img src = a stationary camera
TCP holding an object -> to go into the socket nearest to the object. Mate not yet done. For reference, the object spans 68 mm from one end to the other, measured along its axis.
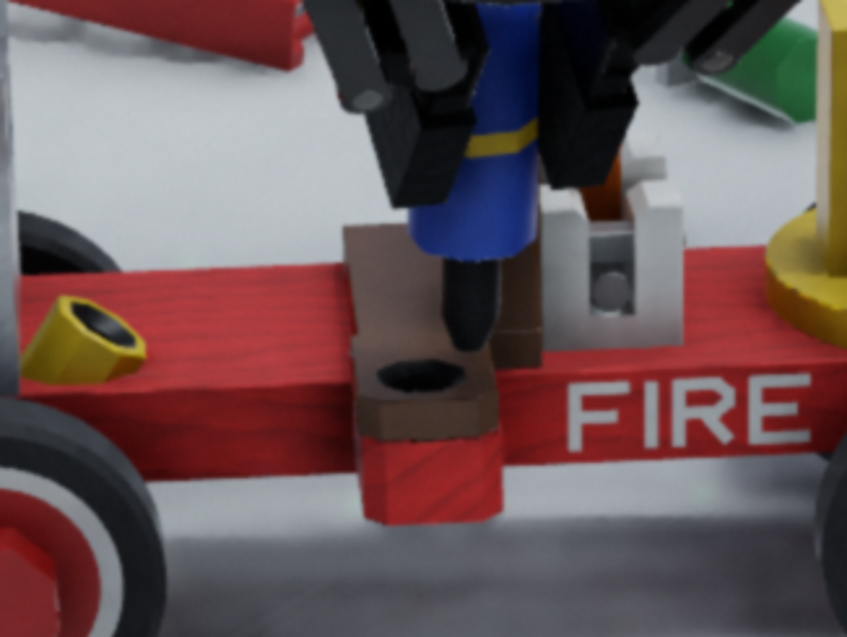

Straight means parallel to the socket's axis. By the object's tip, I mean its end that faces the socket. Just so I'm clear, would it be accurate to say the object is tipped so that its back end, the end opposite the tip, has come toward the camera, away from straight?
Yes
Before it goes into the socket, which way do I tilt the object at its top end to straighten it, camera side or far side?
Far side
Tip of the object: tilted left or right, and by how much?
Left by 2.2°
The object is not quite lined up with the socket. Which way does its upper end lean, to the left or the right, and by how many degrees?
To the right, 2.2°
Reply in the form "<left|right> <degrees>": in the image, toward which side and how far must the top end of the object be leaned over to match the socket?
left 2.2
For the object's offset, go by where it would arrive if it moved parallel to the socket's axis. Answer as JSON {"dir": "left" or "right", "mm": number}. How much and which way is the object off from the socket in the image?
{"dir": "right", "mm": 6.6}
